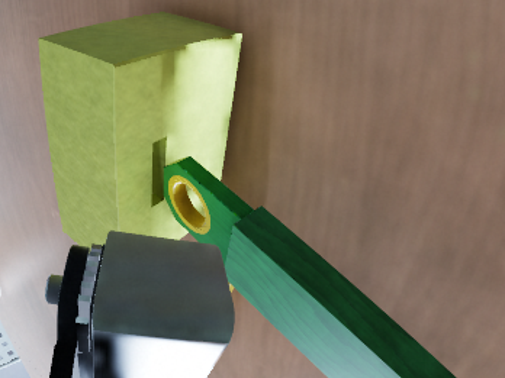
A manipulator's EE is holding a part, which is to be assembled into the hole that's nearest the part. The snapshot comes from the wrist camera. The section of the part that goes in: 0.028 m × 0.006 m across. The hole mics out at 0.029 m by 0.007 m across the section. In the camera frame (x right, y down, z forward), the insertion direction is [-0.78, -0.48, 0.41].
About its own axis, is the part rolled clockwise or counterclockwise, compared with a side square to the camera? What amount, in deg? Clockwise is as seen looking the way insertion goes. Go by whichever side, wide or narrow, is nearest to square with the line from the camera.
Clockwise, 32°
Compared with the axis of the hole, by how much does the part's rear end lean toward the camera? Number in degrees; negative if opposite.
1
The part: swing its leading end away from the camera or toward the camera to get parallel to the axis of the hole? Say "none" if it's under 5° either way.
none
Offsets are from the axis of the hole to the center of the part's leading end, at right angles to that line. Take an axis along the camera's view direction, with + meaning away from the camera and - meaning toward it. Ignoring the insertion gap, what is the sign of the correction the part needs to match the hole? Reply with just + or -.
+
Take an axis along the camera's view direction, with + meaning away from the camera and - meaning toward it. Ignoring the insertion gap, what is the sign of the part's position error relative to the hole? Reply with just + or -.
-
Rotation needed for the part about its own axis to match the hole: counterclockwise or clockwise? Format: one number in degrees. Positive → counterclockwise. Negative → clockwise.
-8
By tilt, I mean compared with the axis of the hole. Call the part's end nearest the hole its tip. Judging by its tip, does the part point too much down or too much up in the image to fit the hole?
up
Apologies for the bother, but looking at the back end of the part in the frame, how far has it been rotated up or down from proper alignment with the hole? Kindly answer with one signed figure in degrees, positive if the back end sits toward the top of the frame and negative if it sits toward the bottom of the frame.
-10°
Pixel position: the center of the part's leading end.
(169, 178)
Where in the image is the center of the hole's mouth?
(158, 173)
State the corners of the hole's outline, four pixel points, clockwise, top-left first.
(152, 143), (166, 136), (163, 200), (151, 207)
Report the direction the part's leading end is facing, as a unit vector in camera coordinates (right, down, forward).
[-0.67, -0.62, 0.42]
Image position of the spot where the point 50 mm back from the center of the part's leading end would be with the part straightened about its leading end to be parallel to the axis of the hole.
(290, 249)
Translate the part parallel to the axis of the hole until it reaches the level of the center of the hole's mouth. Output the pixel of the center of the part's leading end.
(155, 169)
